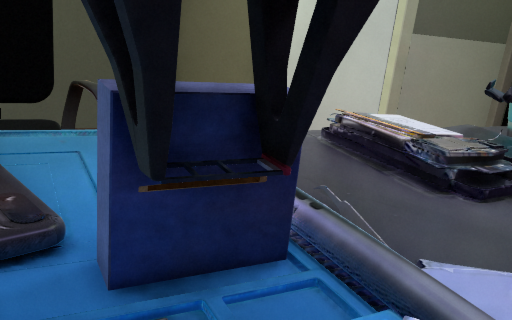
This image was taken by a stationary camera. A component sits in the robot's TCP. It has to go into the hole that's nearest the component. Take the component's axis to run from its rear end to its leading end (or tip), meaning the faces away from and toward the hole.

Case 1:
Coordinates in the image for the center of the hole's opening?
[207, 181]

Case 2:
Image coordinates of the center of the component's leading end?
[210, 158]

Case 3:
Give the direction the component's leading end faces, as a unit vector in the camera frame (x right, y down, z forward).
[-0.46, -0.31, 0.83]

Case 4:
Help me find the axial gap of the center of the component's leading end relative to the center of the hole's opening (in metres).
0.0107 m

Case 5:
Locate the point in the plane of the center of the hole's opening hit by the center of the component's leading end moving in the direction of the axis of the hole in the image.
[198, 149]

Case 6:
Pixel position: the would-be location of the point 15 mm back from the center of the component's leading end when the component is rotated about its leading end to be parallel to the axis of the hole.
[230, 174]

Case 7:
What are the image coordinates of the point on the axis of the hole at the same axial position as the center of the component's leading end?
[219, 192]

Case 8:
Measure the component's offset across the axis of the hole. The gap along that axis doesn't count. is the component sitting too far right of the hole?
no

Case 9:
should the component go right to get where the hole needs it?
yes

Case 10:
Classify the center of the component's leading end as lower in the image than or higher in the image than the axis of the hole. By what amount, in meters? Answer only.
Higher, 0.0122 m

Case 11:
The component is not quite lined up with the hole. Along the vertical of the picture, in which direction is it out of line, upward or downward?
Upward

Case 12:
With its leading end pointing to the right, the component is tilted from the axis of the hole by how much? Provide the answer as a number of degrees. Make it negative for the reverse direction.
0

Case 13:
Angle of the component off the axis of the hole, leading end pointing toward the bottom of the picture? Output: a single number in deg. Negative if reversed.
0

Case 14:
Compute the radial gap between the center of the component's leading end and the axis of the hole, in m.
0.0125 m

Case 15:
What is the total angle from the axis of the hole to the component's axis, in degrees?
0 degrees
